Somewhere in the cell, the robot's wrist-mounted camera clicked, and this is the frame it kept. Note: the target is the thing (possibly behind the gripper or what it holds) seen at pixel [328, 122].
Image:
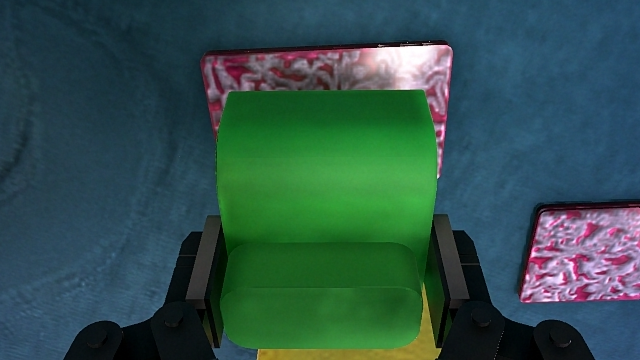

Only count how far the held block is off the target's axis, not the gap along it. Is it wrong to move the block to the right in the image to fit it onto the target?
No

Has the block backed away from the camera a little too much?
Yes

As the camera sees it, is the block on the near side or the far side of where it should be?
the far side

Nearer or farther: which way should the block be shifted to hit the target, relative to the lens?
Nearer

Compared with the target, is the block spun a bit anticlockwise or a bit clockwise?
clockwise

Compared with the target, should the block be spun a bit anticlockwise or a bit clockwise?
anticlockwise

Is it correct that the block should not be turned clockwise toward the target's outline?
Yes
